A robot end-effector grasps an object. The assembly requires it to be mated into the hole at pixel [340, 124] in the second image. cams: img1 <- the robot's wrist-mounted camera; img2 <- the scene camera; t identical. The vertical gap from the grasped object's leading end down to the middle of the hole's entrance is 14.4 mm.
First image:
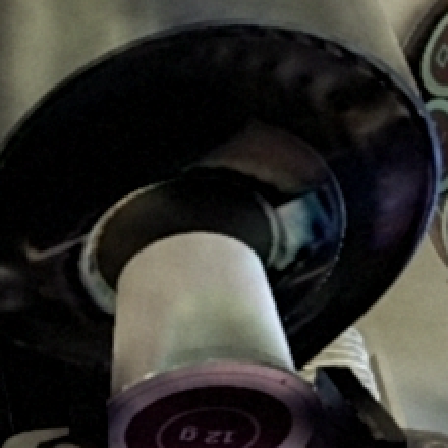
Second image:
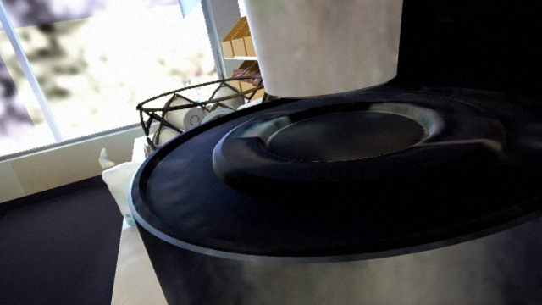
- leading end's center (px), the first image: (189, 285)
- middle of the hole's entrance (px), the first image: (184, 261)
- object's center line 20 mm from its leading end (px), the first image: (197, 347)
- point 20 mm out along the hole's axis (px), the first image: (192, 317)
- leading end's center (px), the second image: (328, 83)
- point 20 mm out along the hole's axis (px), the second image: (335, 60)
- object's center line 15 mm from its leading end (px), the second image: (323, 28)
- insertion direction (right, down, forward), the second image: [0.17, 0.92, 0.36]
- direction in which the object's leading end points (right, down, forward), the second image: [0.16, 0.92, 0.36]
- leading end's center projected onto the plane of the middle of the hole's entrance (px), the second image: (333, 130)
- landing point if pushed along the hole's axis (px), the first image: (184, 245)
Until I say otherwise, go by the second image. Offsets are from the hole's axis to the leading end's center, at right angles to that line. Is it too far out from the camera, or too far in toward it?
Too far in toward the camera, 5.2 mm.
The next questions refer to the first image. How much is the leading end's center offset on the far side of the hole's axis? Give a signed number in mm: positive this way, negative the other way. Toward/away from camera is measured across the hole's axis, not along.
-5.8
